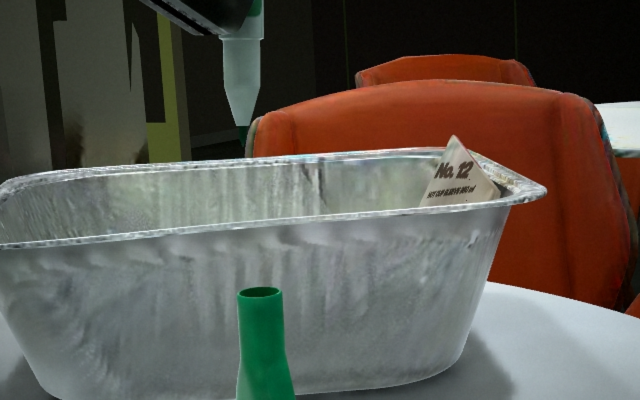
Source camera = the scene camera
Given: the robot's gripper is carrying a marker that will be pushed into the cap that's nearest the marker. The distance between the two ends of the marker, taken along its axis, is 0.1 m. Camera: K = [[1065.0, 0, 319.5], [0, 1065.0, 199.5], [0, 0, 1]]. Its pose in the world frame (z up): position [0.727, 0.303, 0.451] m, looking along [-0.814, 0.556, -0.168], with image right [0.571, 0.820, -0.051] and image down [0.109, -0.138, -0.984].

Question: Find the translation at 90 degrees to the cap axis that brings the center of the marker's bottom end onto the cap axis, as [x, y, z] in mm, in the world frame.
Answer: [3.3, -0.1, 0.0]
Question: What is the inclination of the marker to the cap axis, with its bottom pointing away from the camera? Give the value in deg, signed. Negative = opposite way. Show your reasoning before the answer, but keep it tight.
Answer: If it were straight, the marker would be seen about 83° from end-on
It's seen about 85° from end-on
Its tail end leans 85 - 83 = 2° away from the camera, so its bottom points toward the camera
So: -2
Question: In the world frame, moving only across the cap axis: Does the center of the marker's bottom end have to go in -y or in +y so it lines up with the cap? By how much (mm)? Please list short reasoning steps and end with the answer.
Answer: Move right ≈ 1.6 mm, along [0.51, 0.86, 0.00]
Move away from the camera ≈ -2.8 mm, along [-0.86, 0.51, 0.00]
y: 1.6 × 0.86 + -2.8 × 0.51 = -0.1 mm
So: -y, 0.1 mm
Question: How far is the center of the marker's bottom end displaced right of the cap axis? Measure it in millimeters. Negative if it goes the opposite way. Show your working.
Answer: Bottom at (243, 147), cap at (259, 292)
Gap along the axis ≈ 33.9 mm
Pushed straight in, it lands at (252, 289)
Its miss has a component of 6.9 px left
Scale that way ≈ 4.26 px/mm
Offset = 6.9 / 4.26 = 1.6 mm
So: -1.6
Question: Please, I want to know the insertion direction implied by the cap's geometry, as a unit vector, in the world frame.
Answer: [0.00, 0.00, -1.00]
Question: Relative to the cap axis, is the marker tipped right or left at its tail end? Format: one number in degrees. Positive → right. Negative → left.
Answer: 3
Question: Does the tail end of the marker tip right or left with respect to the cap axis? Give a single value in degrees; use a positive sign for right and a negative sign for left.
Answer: 3
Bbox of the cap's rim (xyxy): [239, 287, 279, 297]
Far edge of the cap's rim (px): (258, 287)
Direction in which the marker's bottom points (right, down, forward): [0.01, 0.99, 0.13]
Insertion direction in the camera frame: [0.05, 0.98, 0.17]
